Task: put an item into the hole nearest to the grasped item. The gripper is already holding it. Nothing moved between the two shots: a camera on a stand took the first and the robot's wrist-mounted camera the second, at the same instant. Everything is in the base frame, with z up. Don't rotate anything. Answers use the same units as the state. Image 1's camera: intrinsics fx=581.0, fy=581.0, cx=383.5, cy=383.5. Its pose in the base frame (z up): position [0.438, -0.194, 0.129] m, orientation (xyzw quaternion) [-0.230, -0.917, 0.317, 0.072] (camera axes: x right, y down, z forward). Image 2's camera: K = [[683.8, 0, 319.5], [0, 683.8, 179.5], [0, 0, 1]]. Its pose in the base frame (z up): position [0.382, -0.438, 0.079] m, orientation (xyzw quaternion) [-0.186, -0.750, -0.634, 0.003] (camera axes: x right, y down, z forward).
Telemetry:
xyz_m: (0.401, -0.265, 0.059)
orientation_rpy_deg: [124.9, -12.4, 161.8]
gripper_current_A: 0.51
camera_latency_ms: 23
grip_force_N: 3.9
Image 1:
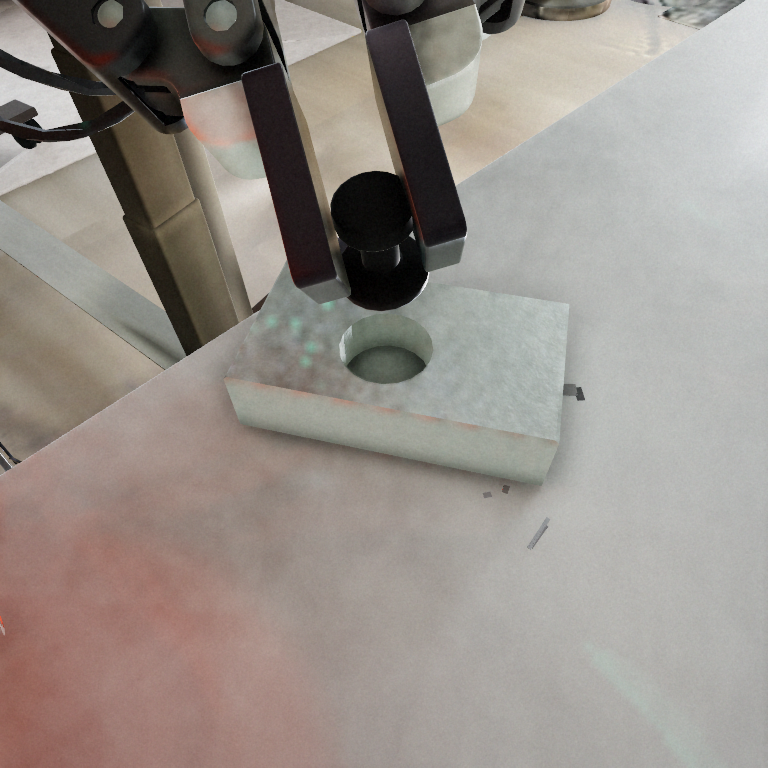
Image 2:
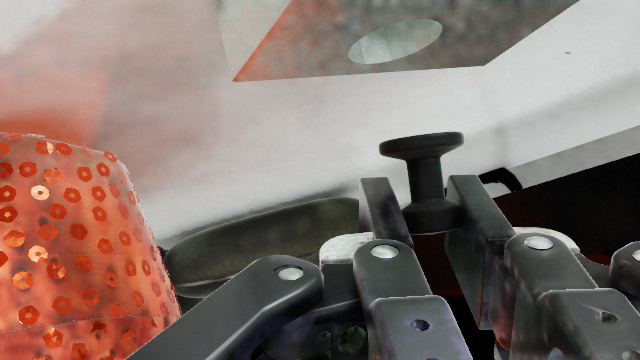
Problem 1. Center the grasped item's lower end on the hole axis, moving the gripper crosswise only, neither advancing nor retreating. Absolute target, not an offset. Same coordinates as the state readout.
(0.401, -0.265, 0.059)
